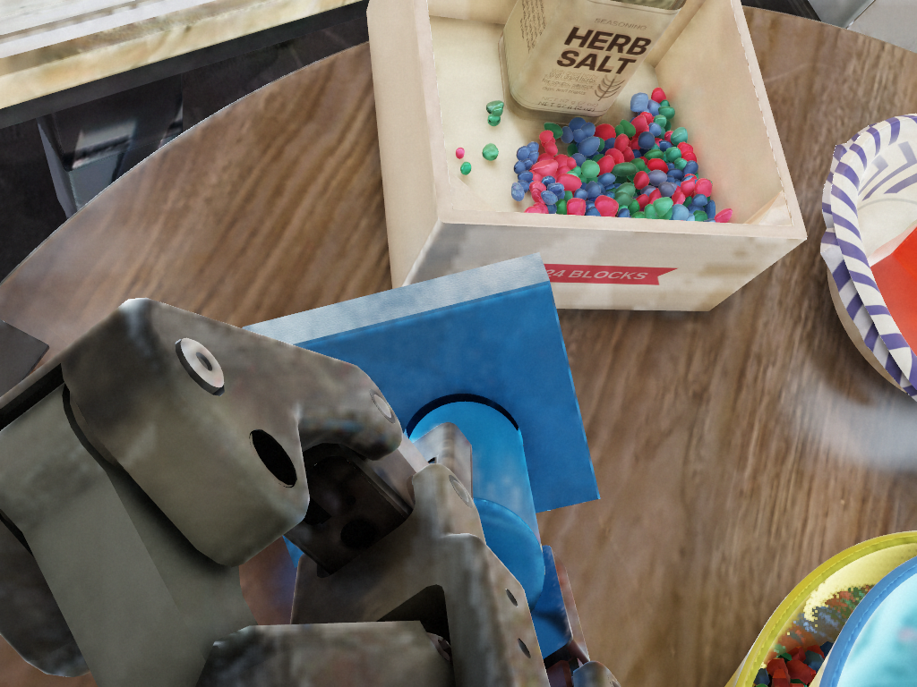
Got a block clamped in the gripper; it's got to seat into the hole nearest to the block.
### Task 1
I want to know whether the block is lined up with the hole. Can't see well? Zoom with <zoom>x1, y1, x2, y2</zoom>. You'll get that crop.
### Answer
<zoom>370, 360, 570, 560</zoom>
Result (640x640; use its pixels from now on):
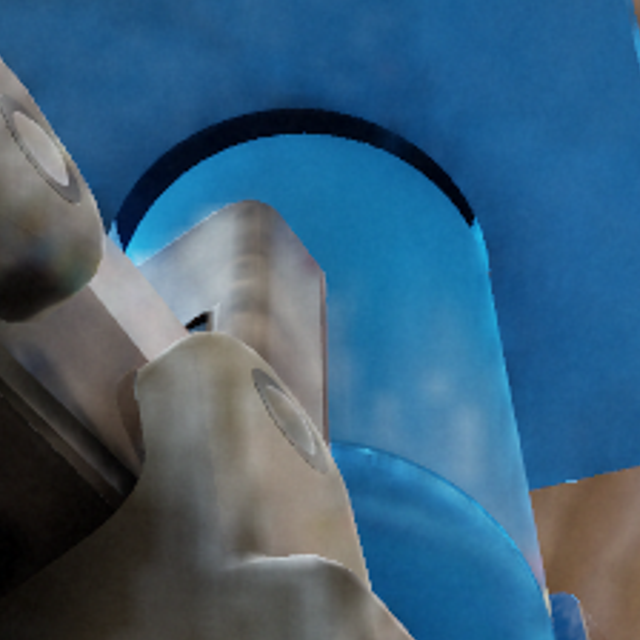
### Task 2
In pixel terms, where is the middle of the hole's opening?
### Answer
[295, 286]
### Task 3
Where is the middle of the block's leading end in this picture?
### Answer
[303, 312]
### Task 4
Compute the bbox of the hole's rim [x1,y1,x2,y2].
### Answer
[101, 108, 489, 457]
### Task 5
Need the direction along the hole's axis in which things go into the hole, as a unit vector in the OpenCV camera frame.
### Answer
[0.00, -0.34, 0.94]
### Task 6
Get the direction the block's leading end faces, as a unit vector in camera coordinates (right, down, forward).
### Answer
[0.01, -0.22, 0.97]
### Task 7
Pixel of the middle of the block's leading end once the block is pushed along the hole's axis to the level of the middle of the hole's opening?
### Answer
[303, 285]
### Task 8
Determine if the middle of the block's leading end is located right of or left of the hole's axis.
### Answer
right
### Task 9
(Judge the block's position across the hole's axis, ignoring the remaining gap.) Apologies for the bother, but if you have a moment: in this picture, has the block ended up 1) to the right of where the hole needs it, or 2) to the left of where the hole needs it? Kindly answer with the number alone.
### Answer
1
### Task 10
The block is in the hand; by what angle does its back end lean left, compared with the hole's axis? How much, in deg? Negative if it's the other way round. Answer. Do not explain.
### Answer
1
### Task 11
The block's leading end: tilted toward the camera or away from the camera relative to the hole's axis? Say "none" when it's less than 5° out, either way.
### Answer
away
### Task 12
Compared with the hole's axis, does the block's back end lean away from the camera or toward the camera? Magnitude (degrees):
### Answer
toward, 7°
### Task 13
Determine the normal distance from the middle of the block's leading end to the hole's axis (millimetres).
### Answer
1 mm
